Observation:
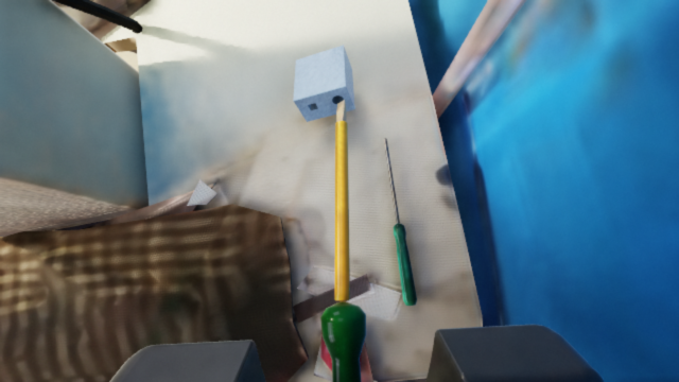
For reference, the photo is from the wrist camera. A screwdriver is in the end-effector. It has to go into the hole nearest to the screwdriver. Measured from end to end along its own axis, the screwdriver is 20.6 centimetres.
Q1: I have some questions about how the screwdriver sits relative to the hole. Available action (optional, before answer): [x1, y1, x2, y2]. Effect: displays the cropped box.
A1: [280, 50, 390, 160]
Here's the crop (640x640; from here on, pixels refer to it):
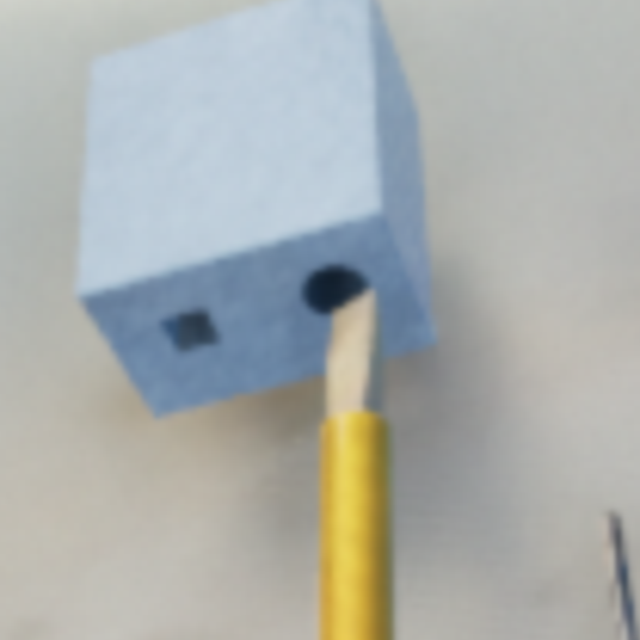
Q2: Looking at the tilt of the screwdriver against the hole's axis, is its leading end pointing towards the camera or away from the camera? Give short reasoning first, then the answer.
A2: If it were straight, the screwdriver would be seen about 45° from end-on
It's seen about 54° from end-on
Its tail end leans 54 - 45 = 9° away from the camera, so its leading end points towards the camera
Final answer: towards
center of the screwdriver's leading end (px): [354, 302]
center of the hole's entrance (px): [336, 291]
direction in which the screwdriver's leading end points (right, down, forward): [-0.03, -0.94, 0.33]
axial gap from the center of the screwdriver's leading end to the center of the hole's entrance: 4.9 mm
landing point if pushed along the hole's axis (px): [353, 268]
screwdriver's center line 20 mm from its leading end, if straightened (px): [360, 448]
